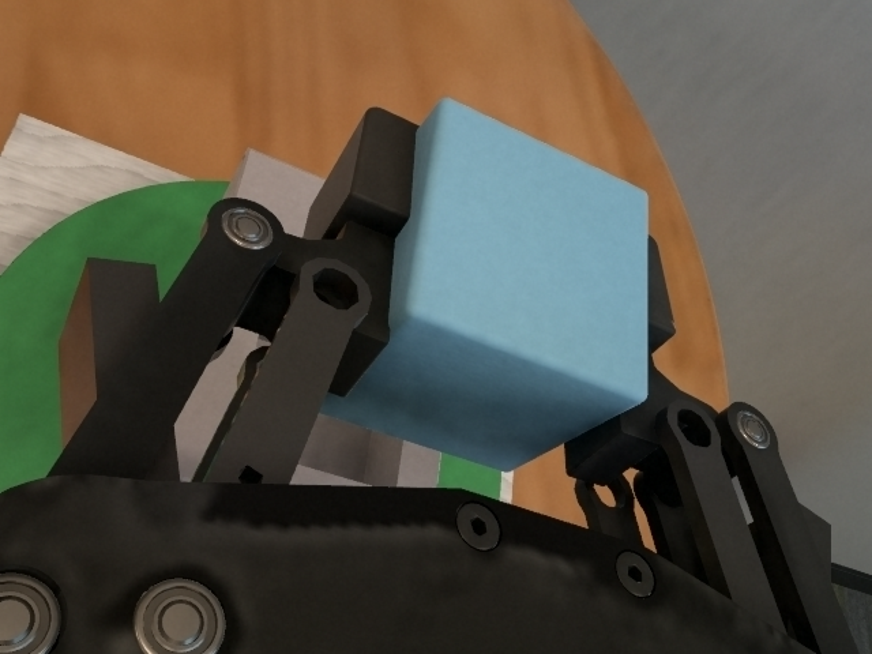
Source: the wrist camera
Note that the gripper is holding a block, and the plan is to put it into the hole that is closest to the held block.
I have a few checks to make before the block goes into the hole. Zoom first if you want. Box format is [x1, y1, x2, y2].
[120, 114, 660, 654]
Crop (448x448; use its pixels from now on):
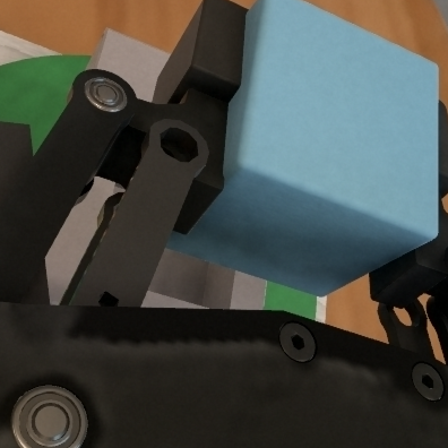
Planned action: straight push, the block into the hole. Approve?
No. Move the block 2 mm right and 11 mm up in the image. Then guide it straight in.
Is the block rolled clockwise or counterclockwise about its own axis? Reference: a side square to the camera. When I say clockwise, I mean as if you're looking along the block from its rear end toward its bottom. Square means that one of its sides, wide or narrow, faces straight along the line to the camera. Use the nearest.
counterclockwise
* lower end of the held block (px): (253, 192)
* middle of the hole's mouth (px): (175, 229)
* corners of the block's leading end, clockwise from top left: (187, 88), (335, 148), (322, 300), (152, 246)
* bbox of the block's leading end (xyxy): [152, 88, 335, 300]
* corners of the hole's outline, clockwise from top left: (124, 148), (246, 191), (229, 314), (92, 274)
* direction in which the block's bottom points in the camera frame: [-0.46, 0.40, 0.79]
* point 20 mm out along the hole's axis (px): (212, 193)
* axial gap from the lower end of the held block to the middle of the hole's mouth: 43 mm
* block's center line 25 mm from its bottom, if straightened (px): (333, 120)
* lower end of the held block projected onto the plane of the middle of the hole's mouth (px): (162, 274)
